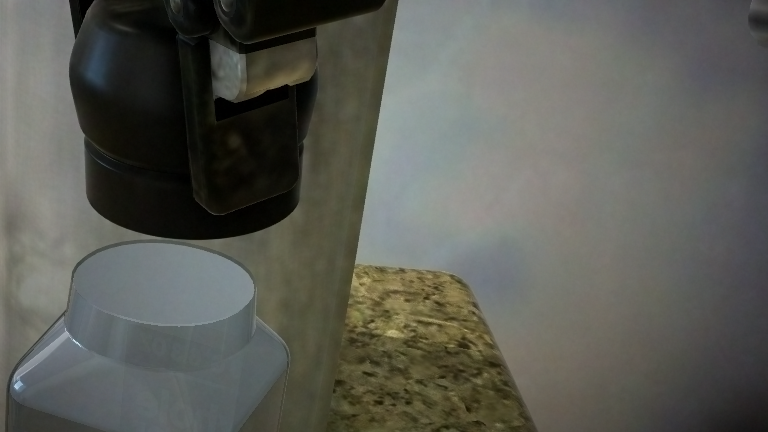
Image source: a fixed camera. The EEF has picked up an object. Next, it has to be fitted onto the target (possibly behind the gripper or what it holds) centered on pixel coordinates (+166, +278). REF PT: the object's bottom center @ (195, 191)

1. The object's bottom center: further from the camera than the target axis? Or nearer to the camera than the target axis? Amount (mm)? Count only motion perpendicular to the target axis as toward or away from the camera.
1 mm further

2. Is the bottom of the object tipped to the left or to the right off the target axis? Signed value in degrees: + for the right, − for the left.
4

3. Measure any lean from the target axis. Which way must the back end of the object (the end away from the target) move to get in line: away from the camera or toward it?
Away from the camera

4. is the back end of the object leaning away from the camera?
no
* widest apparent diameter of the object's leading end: 214 px
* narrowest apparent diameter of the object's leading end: 92 px
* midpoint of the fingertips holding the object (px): (187, 154)
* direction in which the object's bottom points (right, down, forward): [-0.10, 0.89, 0.44]
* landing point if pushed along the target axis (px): (185, 279)
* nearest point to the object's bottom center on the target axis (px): (174, 190)
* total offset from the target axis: 5 mm
